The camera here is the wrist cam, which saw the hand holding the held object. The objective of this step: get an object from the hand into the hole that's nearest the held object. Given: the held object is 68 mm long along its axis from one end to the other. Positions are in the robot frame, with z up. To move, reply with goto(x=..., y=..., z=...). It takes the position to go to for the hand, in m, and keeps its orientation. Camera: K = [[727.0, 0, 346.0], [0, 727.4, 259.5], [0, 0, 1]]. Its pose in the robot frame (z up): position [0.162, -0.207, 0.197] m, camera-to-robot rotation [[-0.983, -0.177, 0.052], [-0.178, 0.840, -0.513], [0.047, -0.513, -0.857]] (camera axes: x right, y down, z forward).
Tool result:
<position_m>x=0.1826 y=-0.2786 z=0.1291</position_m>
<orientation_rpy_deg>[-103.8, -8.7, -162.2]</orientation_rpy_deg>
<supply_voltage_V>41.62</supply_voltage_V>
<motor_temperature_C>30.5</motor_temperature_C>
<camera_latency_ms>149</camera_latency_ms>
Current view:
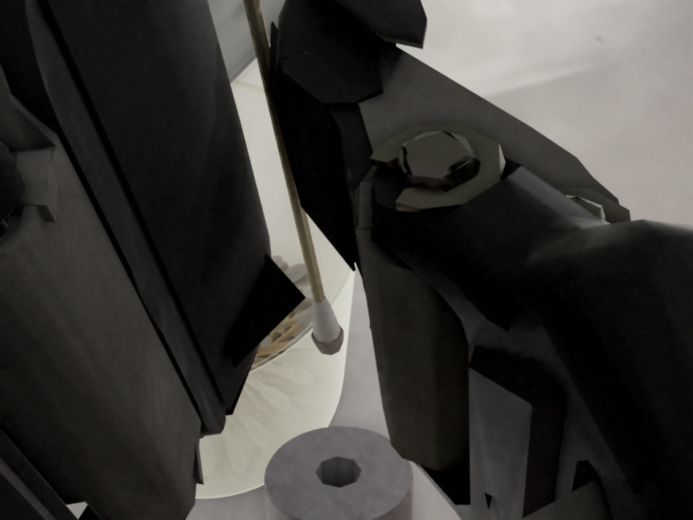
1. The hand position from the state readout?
x=0.1826 y=-0.2786 z=0.1291

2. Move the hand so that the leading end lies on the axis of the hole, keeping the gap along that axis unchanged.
goto(x=0.1813, y=-0.2754, z=0.1315)
